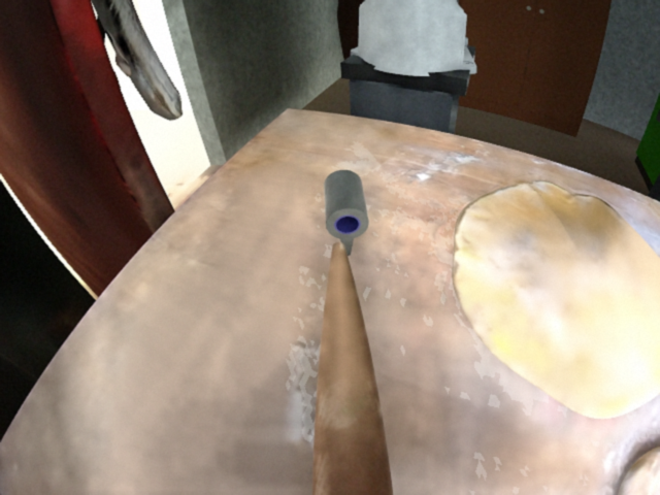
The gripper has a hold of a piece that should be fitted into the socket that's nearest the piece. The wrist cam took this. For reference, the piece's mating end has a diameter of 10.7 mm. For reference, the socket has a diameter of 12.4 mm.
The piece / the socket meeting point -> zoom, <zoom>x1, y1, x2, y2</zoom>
<zoom>290, 190, 400, 300</zoom>
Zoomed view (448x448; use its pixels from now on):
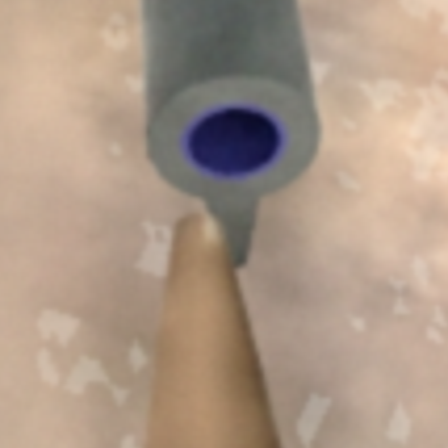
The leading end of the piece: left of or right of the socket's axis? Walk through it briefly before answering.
Leading end at (197,223), socket at (234,142)
Gap along the axis ≈ 17.2 mm
Pushed straight in, it lands at (190,129)
Its miss has a component of 42.5 px left
Scale that way ≈ 7.38 px/mm
Offset = 42.5 / 7.38 = 5.8 mm
=> Left
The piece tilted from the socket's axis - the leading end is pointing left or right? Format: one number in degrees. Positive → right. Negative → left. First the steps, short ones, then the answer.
Leading end at (197,223)
20 mm back along its center line: (205,347)
If it were straight, that would be at (207,350)
The difference has a component of 1.9 px left
At about 8.61 px/mm, that's 1.9 / 8.61 = 0.2 mm
Its back end leans asin(0.2 / 20) = 1° that way, so its leading end points right
=> 1
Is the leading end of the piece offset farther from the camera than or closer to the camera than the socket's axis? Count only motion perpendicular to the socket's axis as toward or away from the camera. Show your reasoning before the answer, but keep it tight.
Leading end at (197,223), socket at (234,142)
Gap along the axis ≈ 17.2 mm
Pushed straight in, it lands at (190,129)
Its miss has a component of 16.7 px closer to the camera
Scale that way ≈ 5.3 px/mm
Offset = 16.7 / 5.3 = 3.2 mm
=> Closer
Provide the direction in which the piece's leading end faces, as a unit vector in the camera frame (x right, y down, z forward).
[-0.03, -0.72, 0.69]
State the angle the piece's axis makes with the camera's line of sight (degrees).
46°
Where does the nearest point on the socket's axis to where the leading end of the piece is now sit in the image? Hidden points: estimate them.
(244,236)
